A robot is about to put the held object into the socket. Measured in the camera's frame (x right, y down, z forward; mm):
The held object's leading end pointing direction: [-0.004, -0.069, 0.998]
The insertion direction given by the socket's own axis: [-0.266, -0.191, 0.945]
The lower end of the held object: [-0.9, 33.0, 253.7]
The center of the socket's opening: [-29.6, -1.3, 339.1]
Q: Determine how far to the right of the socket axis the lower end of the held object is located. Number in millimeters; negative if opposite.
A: 4
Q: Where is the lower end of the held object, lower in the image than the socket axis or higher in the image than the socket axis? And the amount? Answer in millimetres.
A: 17 mm lower
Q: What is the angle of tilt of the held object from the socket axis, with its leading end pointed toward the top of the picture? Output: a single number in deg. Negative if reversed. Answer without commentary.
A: -7
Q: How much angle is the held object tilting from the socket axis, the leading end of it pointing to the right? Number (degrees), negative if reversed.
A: 15
